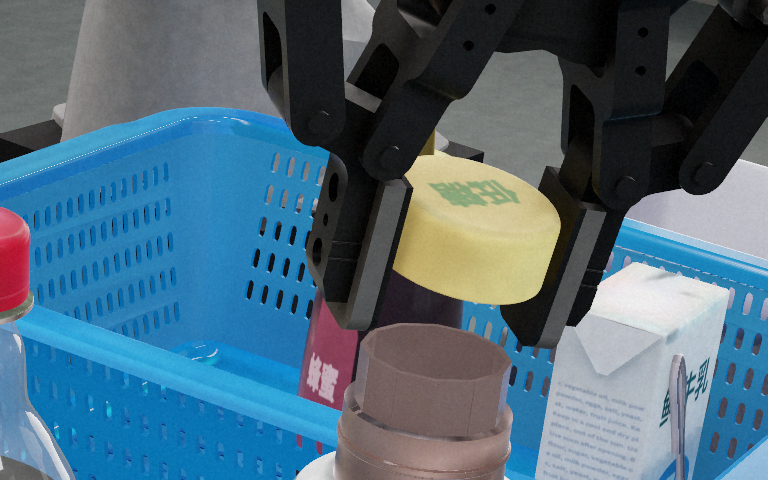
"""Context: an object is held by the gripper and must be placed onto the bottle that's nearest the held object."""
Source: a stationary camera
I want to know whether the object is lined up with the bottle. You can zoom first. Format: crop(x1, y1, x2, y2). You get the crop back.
crop(300, 90, 600, 390)
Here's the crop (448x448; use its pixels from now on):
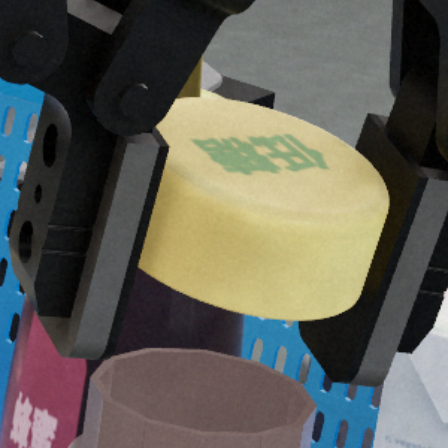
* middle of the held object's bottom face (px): [232, 253]
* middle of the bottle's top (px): [203, 391]
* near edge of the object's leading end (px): [222, 309]
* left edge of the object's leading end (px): [104, 215]
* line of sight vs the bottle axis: 68 deg
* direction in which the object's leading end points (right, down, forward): [-0.27, 0.87, 0.41]
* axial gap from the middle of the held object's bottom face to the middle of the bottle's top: 2.2 cm
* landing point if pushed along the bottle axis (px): [213, 386]
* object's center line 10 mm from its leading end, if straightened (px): [241, 191]

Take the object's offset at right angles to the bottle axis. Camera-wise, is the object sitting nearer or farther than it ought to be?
farther

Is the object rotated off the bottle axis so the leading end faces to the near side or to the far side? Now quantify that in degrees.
5 deg to the far side

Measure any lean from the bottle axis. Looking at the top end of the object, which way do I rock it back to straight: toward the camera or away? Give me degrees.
Away from the camera, 5°

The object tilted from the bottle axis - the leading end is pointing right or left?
left
